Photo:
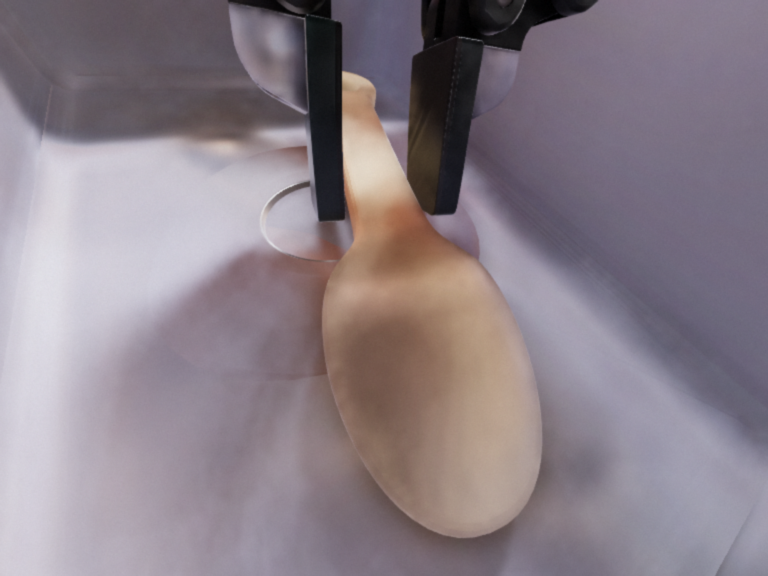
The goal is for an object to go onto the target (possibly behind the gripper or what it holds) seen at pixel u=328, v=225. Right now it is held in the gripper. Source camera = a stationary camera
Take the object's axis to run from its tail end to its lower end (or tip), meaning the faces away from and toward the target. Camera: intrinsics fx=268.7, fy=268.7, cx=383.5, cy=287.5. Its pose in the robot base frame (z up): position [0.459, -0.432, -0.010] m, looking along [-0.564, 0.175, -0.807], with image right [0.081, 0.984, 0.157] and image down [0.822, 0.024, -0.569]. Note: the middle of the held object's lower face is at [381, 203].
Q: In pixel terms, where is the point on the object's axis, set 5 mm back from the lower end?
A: [383, 189]
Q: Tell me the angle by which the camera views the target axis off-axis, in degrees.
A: 48 deg
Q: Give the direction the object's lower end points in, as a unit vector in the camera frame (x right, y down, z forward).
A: [-0.15, 0.56, 0.81]
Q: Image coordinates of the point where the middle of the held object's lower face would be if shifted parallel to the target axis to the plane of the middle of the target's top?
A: [380, 208]
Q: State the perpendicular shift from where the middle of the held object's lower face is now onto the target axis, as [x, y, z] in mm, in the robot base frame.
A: [9.3, -16.1, 0.0]
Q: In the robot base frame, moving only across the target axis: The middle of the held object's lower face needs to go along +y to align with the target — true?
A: No
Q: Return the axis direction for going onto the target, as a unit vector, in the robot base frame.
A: [0.00, 0.00, -1.00]
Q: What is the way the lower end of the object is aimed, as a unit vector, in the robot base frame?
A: [-0.01, 0.00, -1.00]
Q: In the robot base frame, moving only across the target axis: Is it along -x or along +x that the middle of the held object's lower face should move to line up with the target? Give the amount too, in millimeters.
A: +x, 9.3 mm
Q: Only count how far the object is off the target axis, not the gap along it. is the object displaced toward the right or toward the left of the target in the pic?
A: toward the right
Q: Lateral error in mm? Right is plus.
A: 15.3 mm
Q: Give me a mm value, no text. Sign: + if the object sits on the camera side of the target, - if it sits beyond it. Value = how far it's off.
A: -10.6
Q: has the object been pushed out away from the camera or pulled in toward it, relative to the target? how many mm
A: pushed out away from the camera, 10.6 mm
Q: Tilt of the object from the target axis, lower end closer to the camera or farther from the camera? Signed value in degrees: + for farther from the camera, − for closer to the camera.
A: 0
